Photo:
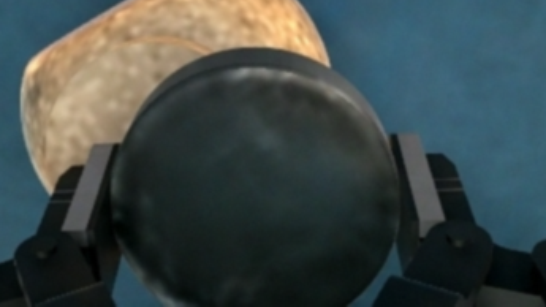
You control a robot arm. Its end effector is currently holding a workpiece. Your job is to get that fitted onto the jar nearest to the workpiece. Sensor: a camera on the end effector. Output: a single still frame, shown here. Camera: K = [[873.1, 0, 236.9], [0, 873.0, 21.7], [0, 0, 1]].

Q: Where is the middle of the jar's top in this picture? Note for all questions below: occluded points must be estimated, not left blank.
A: (155, 152)
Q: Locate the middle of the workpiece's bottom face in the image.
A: (256, 178)
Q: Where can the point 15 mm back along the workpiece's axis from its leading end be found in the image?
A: (254, 204)
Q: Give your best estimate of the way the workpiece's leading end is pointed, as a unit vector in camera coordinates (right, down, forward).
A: [0.05, -0.22, 0.97]
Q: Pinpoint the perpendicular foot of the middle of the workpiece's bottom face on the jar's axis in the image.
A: (152, 157)
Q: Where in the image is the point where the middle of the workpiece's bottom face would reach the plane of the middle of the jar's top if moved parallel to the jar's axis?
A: (256, 172)
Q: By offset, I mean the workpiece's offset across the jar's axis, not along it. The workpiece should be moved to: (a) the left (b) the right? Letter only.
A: a
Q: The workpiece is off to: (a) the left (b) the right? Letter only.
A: b
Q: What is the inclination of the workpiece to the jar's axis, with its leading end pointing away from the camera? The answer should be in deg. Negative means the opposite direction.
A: -4
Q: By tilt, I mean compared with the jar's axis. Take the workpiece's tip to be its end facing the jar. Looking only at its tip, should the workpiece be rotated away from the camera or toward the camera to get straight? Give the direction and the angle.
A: Away from the camera, 4°
